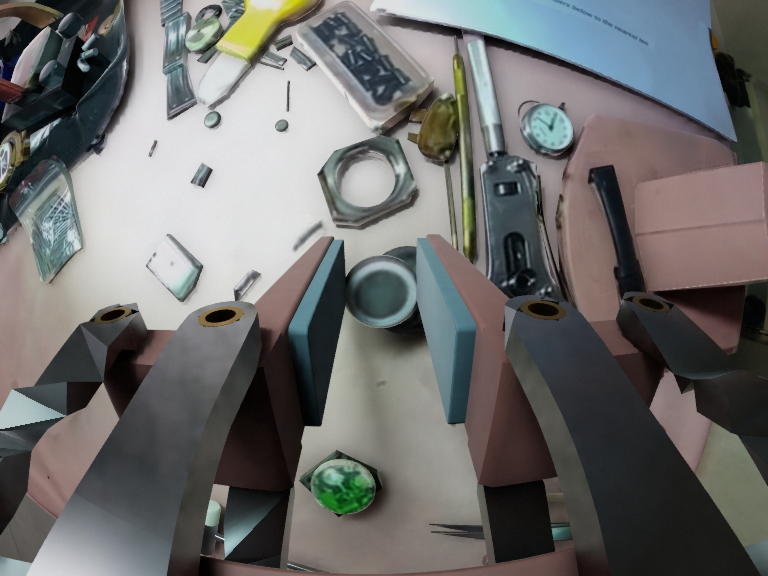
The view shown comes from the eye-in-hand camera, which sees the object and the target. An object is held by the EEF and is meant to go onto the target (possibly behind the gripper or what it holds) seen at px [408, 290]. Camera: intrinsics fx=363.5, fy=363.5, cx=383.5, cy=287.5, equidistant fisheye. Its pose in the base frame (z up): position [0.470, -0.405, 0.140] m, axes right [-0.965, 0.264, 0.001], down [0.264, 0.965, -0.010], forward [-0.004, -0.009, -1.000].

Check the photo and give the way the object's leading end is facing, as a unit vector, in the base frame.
[-0.08, -0.34, -0.94]
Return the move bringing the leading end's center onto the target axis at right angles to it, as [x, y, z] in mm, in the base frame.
[-9.4, 2.5, 0.0]
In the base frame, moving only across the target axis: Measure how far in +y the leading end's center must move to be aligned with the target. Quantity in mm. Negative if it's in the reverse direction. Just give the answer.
2.5
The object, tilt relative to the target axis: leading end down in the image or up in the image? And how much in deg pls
Hard to tell from this view: somewhere between 36° up and 7° up. A closer look or another angle would help.
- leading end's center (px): (381, 291)
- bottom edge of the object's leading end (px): (381, 325)
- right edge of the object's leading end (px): (419, 290)
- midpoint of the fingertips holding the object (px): (380, 270)
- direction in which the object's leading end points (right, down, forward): [-0.02, -0.34, 0.94]
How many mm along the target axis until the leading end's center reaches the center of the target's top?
Can't tell exactly from nearly end-on: probably 10 to 24 mm. A side view would help.
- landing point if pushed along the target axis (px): (381, 291)
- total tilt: 20°
